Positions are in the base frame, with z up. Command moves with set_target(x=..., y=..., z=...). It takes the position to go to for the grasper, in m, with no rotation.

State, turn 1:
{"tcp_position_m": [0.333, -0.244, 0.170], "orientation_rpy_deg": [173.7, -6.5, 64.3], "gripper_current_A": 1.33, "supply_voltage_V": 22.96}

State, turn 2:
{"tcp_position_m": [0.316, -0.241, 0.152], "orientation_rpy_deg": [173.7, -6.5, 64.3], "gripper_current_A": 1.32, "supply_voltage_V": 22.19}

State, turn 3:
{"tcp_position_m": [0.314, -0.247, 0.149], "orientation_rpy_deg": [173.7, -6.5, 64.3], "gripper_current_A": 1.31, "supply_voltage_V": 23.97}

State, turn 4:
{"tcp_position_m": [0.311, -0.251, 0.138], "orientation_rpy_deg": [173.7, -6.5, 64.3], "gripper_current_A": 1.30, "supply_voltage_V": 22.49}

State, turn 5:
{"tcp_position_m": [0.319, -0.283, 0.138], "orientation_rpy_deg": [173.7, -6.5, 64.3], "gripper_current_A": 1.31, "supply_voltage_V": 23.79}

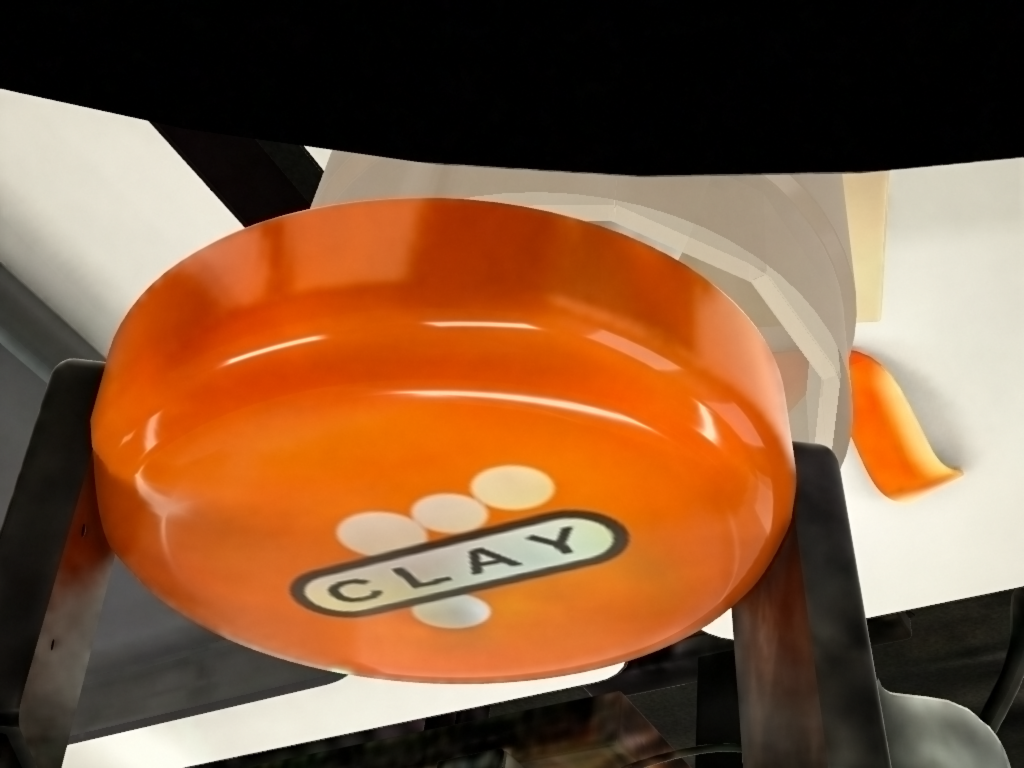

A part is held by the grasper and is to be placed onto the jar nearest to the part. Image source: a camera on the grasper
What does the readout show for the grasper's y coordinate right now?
-0.283
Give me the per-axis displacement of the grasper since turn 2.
[0.003, -0.042, -0.014]
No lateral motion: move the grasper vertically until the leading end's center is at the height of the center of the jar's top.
set_target(x=0.319, y=-0.283, z=0.130)
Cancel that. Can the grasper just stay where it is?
set_target(x=0.319, y=-0.283, z=0.138)
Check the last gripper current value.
1.31 A
